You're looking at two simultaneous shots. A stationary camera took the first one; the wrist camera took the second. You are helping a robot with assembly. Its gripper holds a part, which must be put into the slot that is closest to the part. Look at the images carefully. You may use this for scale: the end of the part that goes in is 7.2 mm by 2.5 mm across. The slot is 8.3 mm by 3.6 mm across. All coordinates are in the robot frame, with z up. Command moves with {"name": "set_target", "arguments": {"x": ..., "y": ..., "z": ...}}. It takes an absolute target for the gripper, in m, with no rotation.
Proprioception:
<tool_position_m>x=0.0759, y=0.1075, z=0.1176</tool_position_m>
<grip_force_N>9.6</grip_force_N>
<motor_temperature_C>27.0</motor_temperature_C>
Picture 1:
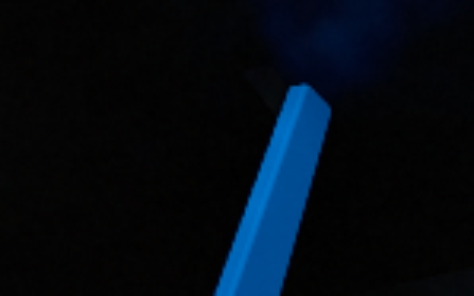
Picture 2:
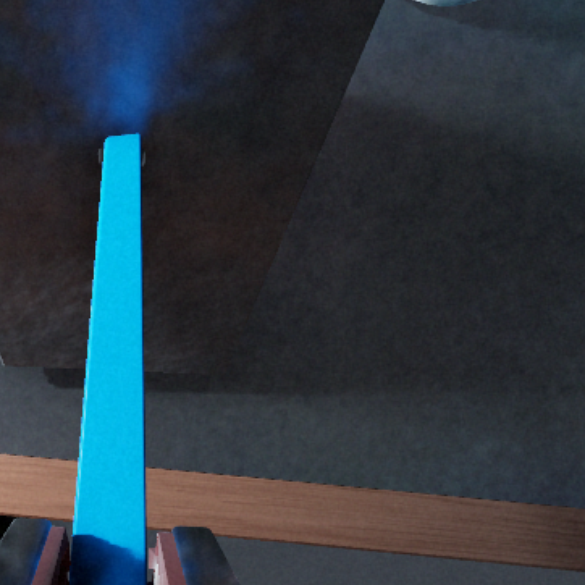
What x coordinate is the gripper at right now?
0.0759
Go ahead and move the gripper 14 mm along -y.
{"name": "set_target", "arguments": {"x": 0.0759, "y": 0.0935, "z": 0.1176}}
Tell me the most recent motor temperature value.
27.0 C
